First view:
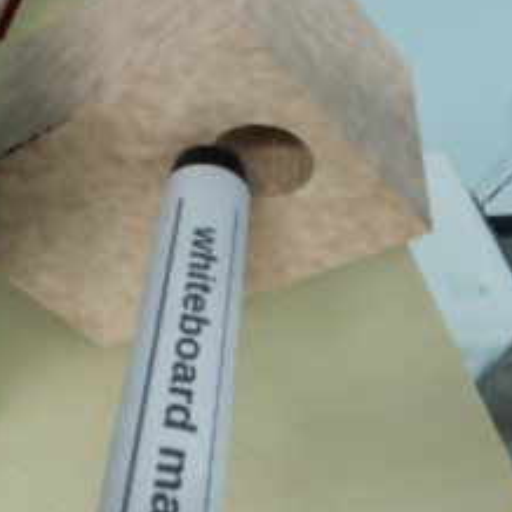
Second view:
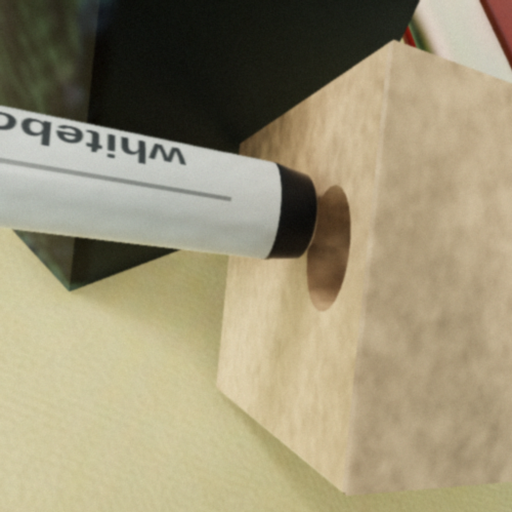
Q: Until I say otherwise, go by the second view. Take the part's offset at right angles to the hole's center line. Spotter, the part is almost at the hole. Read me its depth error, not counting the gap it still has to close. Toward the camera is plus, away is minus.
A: -9 mm
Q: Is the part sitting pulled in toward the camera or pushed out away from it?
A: Pushed out away from the camera, 9 mm.
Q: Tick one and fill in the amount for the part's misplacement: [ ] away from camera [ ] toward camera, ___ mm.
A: Away from camera, 9 mm
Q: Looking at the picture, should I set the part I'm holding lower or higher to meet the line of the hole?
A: lower
